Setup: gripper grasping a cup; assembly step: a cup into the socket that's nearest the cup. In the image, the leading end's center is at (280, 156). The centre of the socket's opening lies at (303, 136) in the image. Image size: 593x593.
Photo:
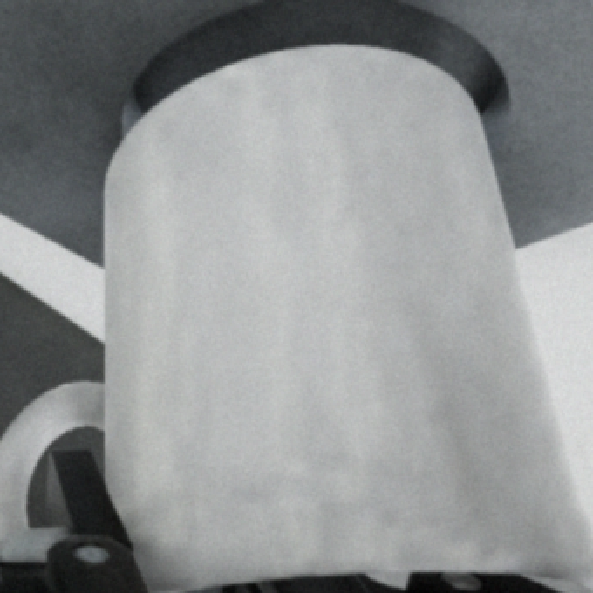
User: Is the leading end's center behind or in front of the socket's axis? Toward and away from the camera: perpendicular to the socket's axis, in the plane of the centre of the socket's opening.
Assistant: In front

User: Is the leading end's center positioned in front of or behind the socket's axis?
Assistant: In front

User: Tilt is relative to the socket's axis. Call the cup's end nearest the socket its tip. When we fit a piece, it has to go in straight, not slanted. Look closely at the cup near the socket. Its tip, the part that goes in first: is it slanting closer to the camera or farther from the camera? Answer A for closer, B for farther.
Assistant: A

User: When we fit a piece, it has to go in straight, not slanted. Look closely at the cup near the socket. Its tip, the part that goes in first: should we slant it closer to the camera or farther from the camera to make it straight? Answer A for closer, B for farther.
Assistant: B

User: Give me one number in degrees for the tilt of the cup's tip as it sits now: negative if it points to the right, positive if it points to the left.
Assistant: +10.4°

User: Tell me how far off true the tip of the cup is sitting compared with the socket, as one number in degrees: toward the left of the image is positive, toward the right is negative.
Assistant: 10.4°

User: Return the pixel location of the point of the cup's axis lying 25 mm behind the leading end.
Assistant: (295, 279)

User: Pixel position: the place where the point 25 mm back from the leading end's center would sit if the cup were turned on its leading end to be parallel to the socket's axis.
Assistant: (267, 275)
